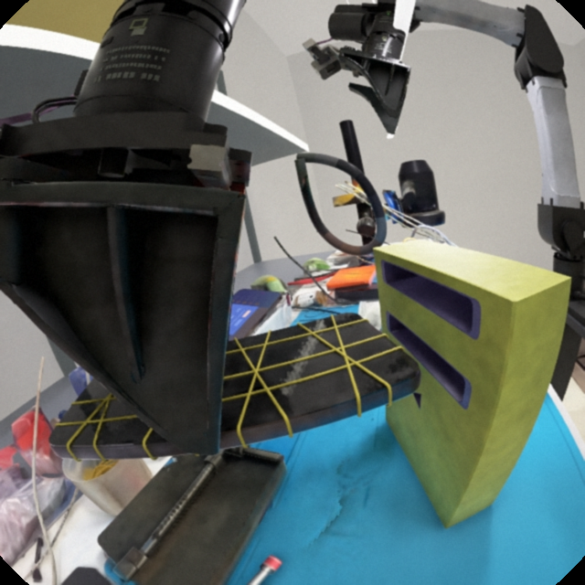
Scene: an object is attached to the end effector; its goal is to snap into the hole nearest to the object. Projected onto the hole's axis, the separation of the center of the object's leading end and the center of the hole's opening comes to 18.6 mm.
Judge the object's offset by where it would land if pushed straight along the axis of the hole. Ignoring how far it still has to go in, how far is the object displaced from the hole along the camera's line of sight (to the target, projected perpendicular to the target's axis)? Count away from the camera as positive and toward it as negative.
-6.1 mm

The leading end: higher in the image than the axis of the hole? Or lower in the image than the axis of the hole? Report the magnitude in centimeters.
higher, 0.97 cm

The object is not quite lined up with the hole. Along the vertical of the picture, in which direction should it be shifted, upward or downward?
Downward

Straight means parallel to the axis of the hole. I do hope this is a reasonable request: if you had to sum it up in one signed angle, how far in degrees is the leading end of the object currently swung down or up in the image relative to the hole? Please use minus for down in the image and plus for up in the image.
+2°

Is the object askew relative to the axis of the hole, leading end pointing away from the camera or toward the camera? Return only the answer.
away

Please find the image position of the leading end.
[386, 340]

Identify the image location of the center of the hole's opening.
[419, 350]

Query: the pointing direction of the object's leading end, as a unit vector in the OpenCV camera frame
[0.97, -0.23, 0.12]

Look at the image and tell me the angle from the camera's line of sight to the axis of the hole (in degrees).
65 degrees

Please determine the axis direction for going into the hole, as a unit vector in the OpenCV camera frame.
[0.98, -0.22, 0.03]

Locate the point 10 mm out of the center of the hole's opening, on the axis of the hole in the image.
[402, 355]

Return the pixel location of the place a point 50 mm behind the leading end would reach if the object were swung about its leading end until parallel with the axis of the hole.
[284, 365]

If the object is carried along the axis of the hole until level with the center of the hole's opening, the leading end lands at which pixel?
[419, 330]

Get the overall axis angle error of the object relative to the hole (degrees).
5 degrees
